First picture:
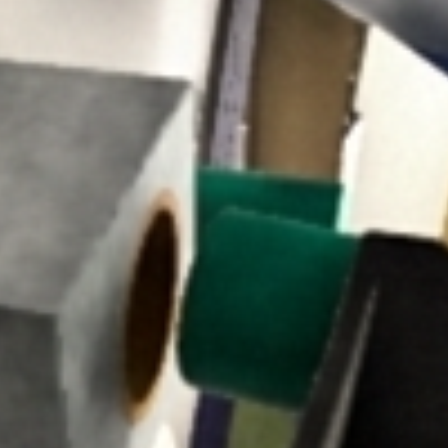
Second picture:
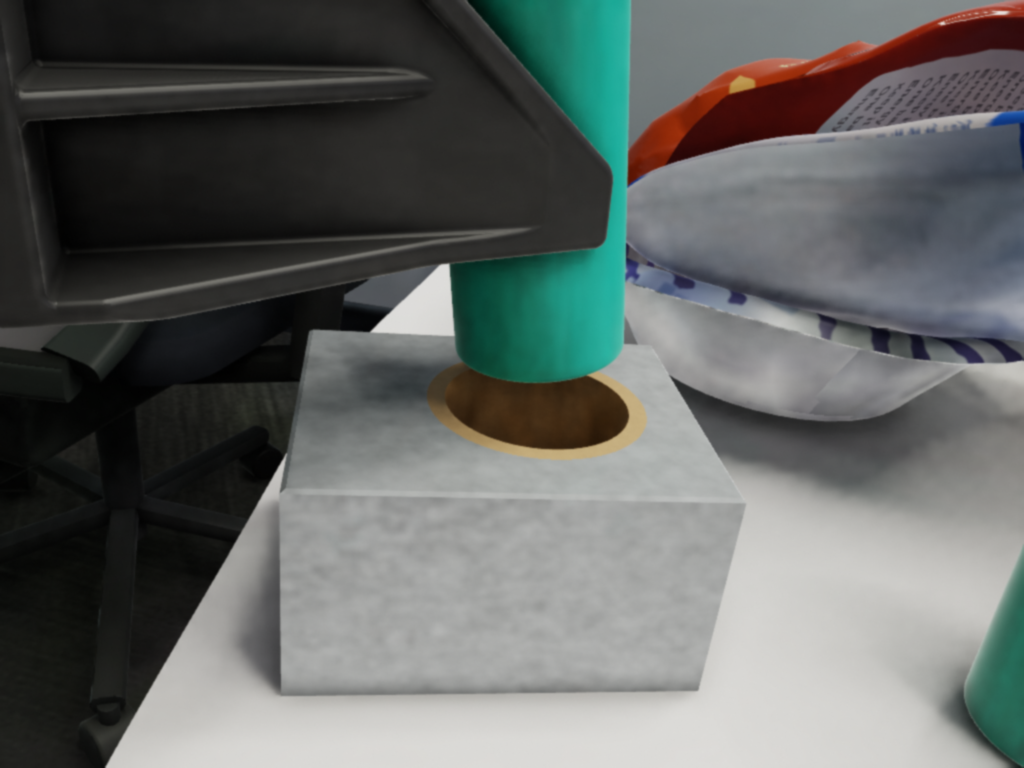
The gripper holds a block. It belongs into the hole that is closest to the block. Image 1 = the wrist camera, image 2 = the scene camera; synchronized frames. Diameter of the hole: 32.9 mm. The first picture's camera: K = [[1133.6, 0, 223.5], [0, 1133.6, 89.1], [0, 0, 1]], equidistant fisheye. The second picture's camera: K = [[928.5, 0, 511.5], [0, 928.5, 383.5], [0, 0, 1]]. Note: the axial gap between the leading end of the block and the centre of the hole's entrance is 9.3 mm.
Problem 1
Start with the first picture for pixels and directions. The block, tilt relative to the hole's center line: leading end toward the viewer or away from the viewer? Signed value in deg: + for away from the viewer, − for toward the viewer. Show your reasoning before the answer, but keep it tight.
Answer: If it were straight, the block would be seen about 80° from end-on
It's seen about 73° from end-on
Its back end leans 80 - 73 = 7° toward the viewer, so its leading end points away from the viewer
Answer: 7
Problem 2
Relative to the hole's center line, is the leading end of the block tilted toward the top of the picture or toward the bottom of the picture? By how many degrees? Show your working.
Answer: Leading end at (209, 297)
10 mm back along its center line: (268, 311)
If it were straight, that would be at (270, 305)
The difference has a component of 5.9 px toward the bottom of the picture
At about 6.34 px/mm, that's 5.9 / 6.34 = 0.9 mm
Its back end leans asin(0.9 / 10) = 5° that way, so its leading end points toward the top of the picture
Answer: up, 5°
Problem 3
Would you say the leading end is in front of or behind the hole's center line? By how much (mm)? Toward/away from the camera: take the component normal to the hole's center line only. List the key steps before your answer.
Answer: The first picture: leading end at (209, 297), hole at (153, 306)
The second picture: leading end at (539, 346), hole at (537, 402)
Let g be the gap along the axis, d the offset away from the first picture's camera, and s the offset downward in the first picture
s ≈ -2.8 mm
In the first picture it looks 8.5 mm out along the axis: 0.97 g + 0.23 d = 8.5
In the second picture it looks -0.9 mm across the axis (right is positive): 0.91 d - 0.42 s = -0.9
Solving: g = 9.3 mm, d = -2.3 mm
Answer: in front, 2.3 mm
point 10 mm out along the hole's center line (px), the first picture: (213, 315)
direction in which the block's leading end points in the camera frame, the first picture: [-0.94, -0.17, 0.31]
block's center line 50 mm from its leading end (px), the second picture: (531, 49)
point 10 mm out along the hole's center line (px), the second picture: (543, 351)
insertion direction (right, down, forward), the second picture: [-0.10, 0.89, 0.44]
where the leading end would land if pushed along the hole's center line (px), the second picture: (533, 392)
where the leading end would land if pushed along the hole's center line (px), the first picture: (152, 289)
